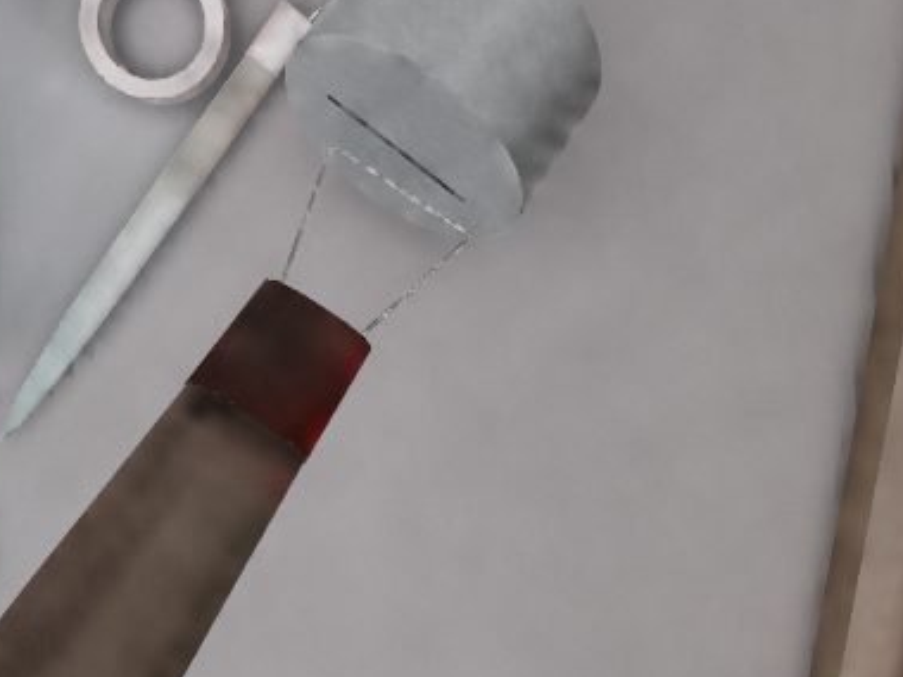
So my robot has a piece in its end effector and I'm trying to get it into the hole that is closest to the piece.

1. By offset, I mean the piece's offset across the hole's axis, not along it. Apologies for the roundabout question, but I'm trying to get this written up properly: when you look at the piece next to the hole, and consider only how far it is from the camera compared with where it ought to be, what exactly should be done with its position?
Move it closer to the camera
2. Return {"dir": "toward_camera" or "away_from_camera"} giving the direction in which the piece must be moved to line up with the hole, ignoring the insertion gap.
{"dir": "toward_camera"}
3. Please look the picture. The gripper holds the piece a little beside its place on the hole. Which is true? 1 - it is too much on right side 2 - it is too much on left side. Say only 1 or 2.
1
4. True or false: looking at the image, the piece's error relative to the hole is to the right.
True
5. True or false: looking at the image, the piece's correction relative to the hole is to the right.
False
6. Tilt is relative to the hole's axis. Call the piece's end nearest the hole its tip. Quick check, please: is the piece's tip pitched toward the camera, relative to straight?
No
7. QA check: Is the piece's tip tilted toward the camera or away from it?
The tip is tilted 22.7° away from the camera.
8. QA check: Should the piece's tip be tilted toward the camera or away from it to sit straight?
The tip should be tilted 22.7° toward the camera.
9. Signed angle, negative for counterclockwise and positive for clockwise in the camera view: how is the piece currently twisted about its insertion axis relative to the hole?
-5.5°
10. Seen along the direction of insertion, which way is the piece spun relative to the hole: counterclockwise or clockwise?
It's spun counterclockwise.
